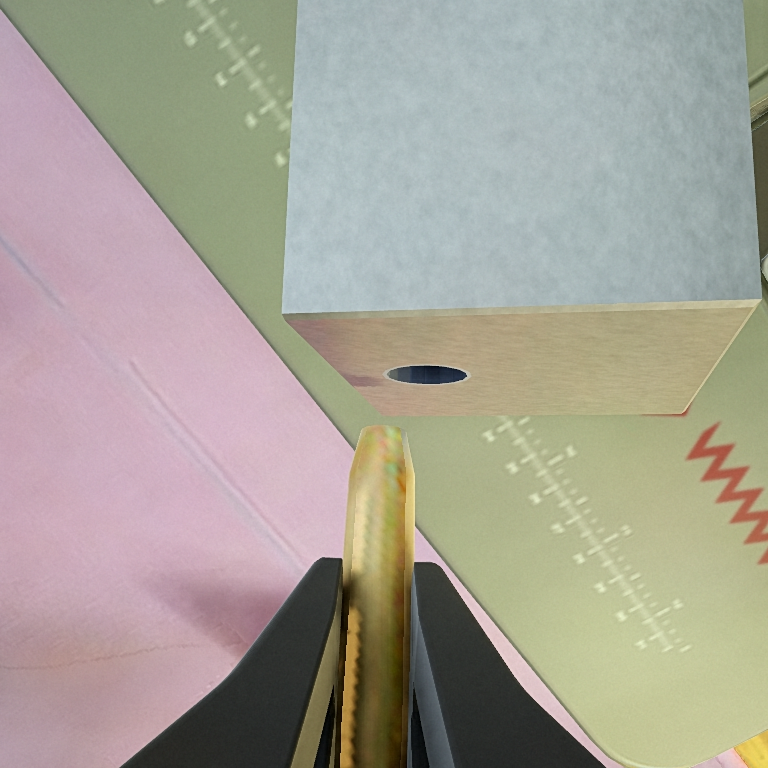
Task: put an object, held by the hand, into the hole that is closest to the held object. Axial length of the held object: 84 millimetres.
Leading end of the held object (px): [383, 425]
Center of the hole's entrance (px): [426, 375]
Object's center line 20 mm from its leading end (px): [377, 578]
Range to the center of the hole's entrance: 11.9 cm
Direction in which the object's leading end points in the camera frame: [0.04, -0.95, 0.32]
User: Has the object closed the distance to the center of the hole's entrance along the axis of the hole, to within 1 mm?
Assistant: No
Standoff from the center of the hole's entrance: 5.9 mm
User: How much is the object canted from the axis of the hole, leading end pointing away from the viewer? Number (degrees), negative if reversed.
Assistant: 6
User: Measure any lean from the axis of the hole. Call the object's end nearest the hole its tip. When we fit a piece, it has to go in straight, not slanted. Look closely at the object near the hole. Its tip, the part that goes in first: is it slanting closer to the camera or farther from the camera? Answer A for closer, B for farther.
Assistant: B
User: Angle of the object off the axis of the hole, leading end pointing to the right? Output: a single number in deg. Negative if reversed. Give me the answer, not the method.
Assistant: 1
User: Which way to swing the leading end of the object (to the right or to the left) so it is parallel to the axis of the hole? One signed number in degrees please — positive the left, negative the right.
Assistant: 1
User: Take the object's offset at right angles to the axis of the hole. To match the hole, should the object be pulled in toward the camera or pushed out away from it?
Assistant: Pulled in
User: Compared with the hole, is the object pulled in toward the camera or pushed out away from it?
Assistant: Pushed out
